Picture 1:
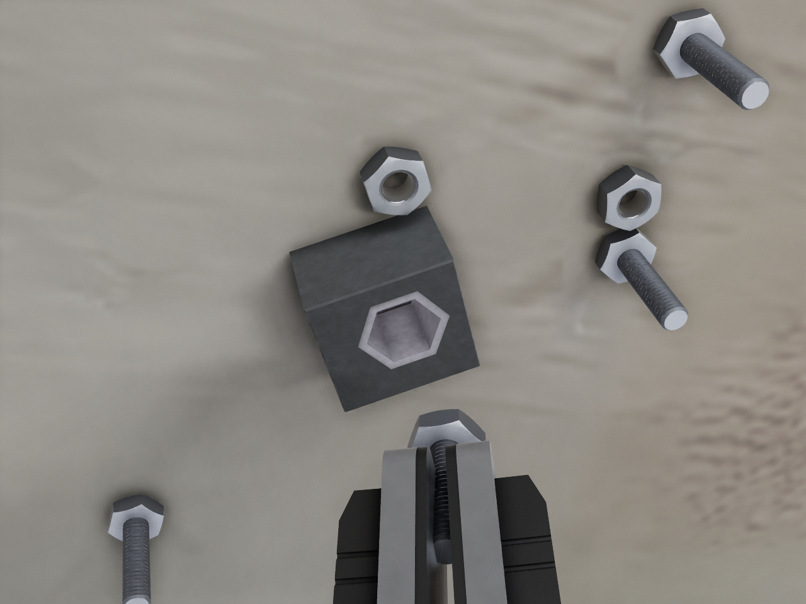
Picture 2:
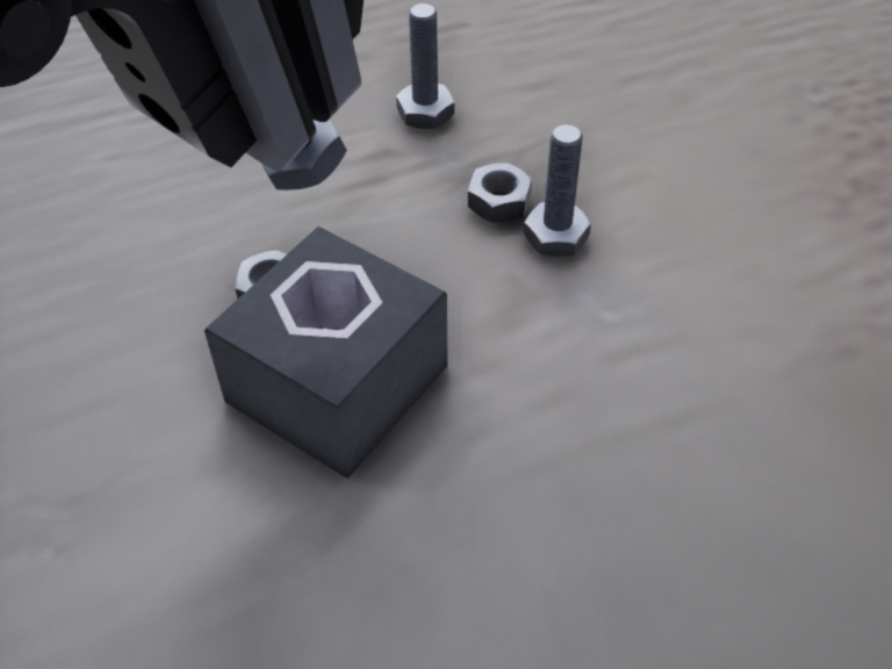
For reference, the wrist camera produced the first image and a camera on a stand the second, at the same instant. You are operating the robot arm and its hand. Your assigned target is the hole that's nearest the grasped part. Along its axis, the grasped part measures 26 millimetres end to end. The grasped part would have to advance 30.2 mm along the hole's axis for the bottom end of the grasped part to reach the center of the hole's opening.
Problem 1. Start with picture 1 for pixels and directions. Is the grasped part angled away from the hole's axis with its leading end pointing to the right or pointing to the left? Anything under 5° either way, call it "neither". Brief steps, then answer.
Leading end at (446, 437)
20 mm back along its center line: (446, 520)
If it were straight, that would be at (481, 527)
The difference has a component of 29.6 px to the left
At about 6.6 px/mm, that's 29.6 / 6.6 = 4.5 mm
Its tail end leans asin(4.5 / 20) = 13° that way, so its leading end points to the right
Answer: Right
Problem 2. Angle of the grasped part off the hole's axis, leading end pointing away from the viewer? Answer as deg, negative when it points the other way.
11
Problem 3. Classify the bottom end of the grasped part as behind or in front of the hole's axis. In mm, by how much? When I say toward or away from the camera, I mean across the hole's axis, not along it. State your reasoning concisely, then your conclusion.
Picture 1: leading end at (446, 437), hole at (404, 331)
Picture 2: leading end at (305, 159), hole at (326, 298)
Let g be the gap along the axis, d the offset away from picture 1's camera, and s the offset to the right in picture 1
s ≈ 0.3 mm
In picture 1 it looks 19.3 mm out along the axis: 0.65 g + 0.76 d = 19.3
In picture 2 it looks 20.6 mm out along the axis: 0.67 g - 0.5 d + 0.55 s = 20.6
Solving: g = 30.2 mm, d = -0.4 mm
Answer: 0.4 mm in front
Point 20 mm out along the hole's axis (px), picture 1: (429, 399)
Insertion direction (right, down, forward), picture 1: [-0.23, -0.58, 0.78]
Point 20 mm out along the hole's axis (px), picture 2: (313, 211)
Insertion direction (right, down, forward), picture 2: [0.01, 0.64, 0.77]
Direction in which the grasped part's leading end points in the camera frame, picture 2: [0.28, 0.54, 0.80]
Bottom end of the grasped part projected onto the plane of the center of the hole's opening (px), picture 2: (325, 297)
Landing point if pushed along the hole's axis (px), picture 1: (404, 329)
